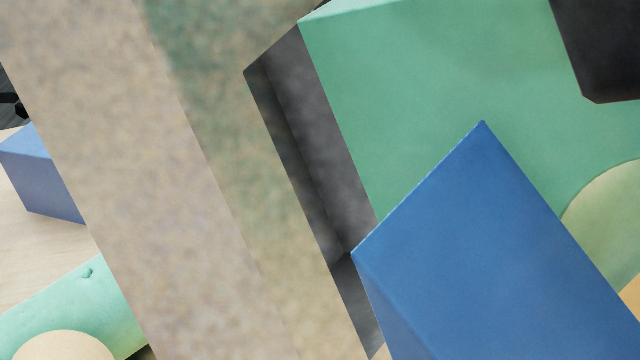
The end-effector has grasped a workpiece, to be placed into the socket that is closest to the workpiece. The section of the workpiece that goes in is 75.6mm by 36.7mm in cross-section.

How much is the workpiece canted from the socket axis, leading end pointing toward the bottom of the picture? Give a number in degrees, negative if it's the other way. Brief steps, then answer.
Leading end at (415, 148)
50 mm back along its center line: (603, 132)
If it were straight, that would be at (625, 148)
The difference has a component of 15.4 px toward the top of the picture
At about 5.27 px/mm, that's 15.4 / 5.27 = 2.9 mm
Its rear end leans asin(2.9 / 50) = 3° that way, so its leading end points toward the bottom of the picture
Answer: 3
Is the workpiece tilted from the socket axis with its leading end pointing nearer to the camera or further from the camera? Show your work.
If it were straight, the workpiece would be seen about 53° from end-on
It's seen about 45° from end-on
Its rear end leans 53 - 45 = 8° nearer to the camera, so its leading end points further from the camera
Answer: Further
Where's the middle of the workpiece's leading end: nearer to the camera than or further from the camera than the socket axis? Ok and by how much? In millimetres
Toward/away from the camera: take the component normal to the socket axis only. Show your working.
Leading end at (415, 148), socket at (356, 175)
Gap along the axis ≈ 21.1 mm
Pushed straight in, it lands at (340, 147)
Its miss has a component of 16.2 px nearer to the camera
Scale that way ≈ 2.79 px/mm
Offset = 16.2 / 2.79 = 5.8 mm
Answer: Nearer, 5.8 mm
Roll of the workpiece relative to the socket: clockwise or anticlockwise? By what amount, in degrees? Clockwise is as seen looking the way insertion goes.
Clockwise, 7 degrees
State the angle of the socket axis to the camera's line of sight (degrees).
51 degrees
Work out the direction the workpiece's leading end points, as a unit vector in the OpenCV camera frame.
[-0.65, 0.04, 0.76]
